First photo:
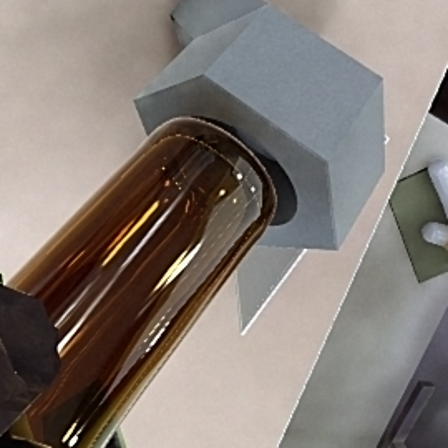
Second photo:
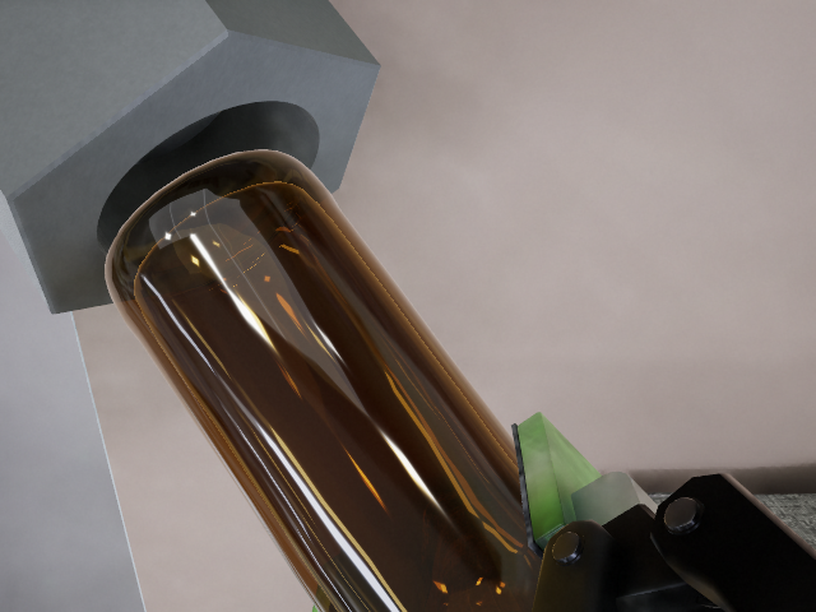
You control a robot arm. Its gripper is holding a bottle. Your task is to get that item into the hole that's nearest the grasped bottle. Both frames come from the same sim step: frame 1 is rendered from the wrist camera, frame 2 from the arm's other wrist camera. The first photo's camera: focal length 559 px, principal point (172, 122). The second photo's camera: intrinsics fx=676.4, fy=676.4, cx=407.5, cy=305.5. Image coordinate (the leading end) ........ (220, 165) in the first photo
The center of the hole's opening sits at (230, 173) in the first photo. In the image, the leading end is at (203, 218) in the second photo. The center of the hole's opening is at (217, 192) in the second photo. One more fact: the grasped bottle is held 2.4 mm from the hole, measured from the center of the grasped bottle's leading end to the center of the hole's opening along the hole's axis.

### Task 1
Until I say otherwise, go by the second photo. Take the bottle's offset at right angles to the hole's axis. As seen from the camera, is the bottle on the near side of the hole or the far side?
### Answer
far
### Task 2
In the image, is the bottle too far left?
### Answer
Yes
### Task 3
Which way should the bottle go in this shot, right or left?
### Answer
It should go right.
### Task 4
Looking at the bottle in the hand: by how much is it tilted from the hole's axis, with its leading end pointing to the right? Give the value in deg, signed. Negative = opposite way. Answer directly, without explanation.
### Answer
-1
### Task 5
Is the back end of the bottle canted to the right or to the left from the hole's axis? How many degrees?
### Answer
1° right
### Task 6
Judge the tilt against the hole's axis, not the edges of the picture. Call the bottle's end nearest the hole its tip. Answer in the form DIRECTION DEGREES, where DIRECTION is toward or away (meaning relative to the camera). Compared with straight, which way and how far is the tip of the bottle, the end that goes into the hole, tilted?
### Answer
toward 2
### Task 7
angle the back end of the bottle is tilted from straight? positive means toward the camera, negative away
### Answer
-2°
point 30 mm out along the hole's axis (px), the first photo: (184, 232)
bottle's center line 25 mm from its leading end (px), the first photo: (179, 213)
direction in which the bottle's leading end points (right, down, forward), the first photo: [0.62, -0.64, 0.46]
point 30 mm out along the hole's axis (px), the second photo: (288, 294)
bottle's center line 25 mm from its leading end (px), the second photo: (264, 302)
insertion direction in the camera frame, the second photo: [-0.58, -0.79, 0.20]
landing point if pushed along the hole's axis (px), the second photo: (198, 210)
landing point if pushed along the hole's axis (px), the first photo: (224, 161)
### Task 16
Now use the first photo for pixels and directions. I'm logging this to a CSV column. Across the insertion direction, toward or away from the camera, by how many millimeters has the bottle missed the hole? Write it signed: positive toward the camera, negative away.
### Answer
4
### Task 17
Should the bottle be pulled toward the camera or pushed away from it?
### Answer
pushed
